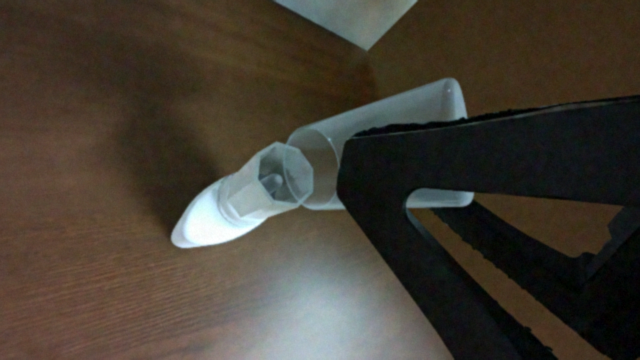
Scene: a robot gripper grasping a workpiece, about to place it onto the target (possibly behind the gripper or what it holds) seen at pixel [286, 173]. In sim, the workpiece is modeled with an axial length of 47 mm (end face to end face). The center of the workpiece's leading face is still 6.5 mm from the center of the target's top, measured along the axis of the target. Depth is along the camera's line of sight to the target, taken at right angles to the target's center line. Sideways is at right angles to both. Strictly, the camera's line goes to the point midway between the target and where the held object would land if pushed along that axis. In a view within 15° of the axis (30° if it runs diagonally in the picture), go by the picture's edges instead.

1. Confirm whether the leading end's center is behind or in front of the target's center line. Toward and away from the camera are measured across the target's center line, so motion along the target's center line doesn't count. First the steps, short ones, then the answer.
Leading end at (315, 167), target at (286, 173)
Gap along the axis ≈ 6.5 mm
Pushed straight on, it lands at (306, 172)
Its miss has a component of 17.3 px away from the viewer
Scale that way ≈ 2.08 px/mm
Offset = 17.3 / 2.08 = 8.3 mm
Answer: behind

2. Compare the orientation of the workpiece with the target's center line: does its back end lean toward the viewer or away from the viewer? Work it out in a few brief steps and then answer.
Leading end at (315, 167)
10 mm back along its center line: (337, 163)
If it were straight, that would be at (332, 158)
The difference has a component of 1.7 px away from the viewer
At about 1.98 px/mm, that's 1.7 / 1.98 = 0.9 mm
Its back end leans asin(0.9 / 10) = 5° that way, so its leading end points toward the viewer
Answer: away

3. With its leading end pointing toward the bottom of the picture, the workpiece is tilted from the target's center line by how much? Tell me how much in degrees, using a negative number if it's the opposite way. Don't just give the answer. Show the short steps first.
Leading end at (315, 167)
10 mm back along its center line: (337, 163)
If it were straight, that would be at (332, 158)
The difference has a component of 7.0 px toward the bottom of the picture
At about 2.91 px/mm, that's 7.0 / 2.91 = 2.4 mm
Its back end leans asin(2.4 / 10) = 14° that way, so its leading end points toward the top of the picture
Answer: -14
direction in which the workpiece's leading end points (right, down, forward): [-0.75, 0.09, 0.65]
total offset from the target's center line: 9.0 mm
